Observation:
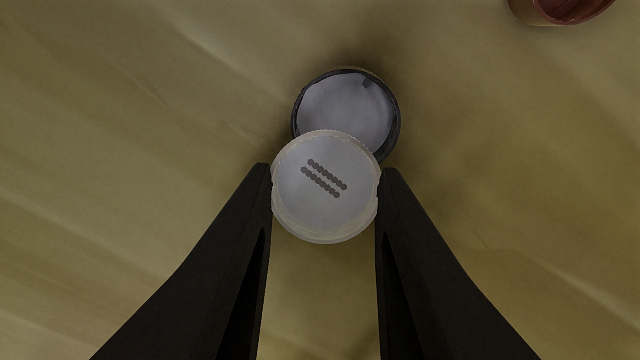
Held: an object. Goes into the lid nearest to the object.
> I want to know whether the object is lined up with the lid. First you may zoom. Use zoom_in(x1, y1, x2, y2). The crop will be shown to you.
zoom_in(200, 30, 450, 280)
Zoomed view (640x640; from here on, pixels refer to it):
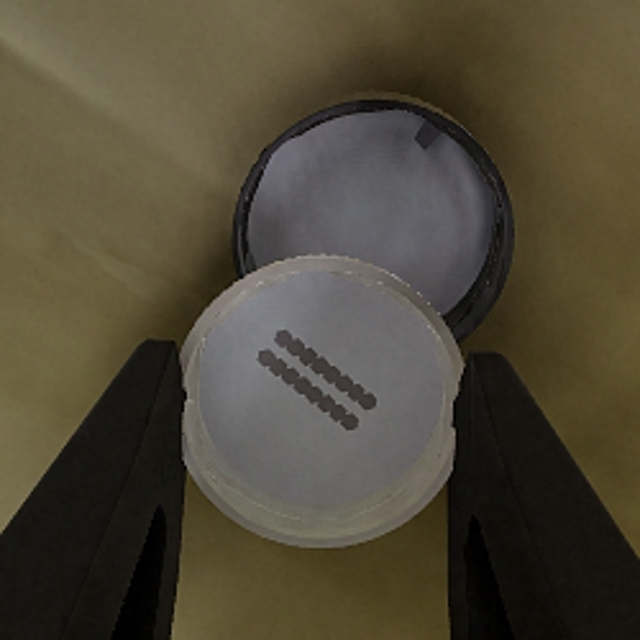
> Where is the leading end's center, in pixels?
(320, 386)
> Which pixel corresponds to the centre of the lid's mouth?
(371, 248)
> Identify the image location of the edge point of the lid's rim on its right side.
(507, 245)
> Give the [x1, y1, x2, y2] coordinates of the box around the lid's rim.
[237, 107, 506, 369]
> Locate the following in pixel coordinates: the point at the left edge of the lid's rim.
(238, 251)
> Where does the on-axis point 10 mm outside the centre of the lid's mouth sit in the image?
(373, 268)
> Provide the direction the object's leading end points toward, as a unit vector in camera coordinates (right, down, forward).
[0.02, -0.20, 0.98]
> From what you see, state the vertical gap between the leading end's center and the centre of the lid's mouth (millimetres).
36.7
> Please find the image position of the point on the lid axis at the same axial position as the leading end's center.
(381, 342)
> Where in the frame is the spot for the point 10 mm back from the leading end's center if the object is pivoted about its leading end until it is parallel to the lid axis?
(317, 429)
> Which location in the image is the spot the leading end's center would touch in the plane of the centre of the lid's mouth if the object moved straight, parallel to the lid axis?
(327, 282)
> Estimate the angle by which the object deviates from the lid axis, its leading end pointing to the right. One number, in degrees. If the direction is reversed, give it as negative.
-2
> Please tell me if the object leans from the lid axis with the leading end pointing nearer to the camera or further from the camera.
further
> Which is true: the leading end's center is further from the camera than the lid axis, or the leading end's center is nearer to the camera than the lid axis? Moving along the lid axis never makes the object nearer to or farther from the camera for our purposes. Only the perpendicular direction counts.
further
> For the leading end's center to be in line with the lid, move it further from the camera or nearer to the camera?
nearer
